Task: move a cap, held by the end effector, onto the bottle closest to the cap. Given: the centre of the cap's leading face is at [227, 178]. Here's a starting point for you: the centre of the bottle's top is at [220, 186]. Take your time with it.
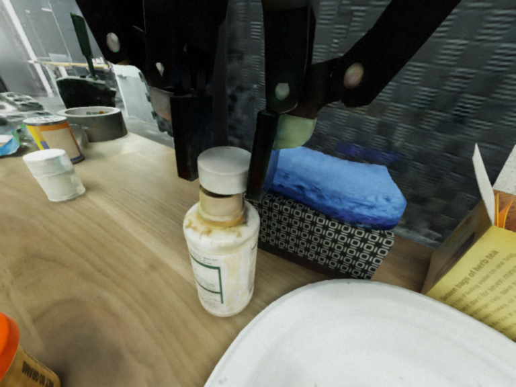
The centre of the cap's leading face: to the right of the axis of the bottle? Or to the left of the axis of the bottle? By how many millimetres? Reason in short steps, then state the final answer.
Leading end at [227, 178], bottle at [220, 186]
Gap along the axis ≈ 4.3 mm
Pushed straight on, it lands at [227, 185]
Its miss has a component of 7.3 px right
Scale that way ≈ 2.0 px/mm
Offset = 7.3 / 2.0 = 3.6 mm
Answer: right, 3.6 mm
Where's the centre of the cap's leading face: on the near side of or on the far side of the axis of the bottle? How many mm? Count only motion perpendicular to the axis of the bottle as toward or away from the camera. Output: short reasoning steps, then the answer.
Leading end at [227, 178], bottle at [220, 186]
Gap along the axis ≈ 4.3 mm
Pushed straight on, it lands at [227, 185]
Its miss has a component of 1.2 px to the far side
Scale that way ≈ 1.02 px/mm
Offset = 1.2 / 1.02 = 1.2 mm
Answer: far side, 1.2 mm
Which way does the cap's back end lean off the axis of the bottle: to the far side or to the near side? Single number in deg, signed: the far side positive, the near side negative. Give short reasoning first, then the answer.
If it were straight, the cap would be seen about 61° from end-on
It's seen about 56° from end-on
Its back end leans 61 - 56 = 5° to the near side, so its leading end points to the far side
Answer: -5
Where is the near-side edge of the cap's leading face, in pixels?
[228, 195]
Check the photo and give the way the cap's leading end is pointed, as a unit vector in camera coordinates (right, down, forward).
[-0.09, 0.78, 0.62]
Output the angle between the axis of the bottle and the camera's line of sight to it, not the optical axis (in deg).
59°
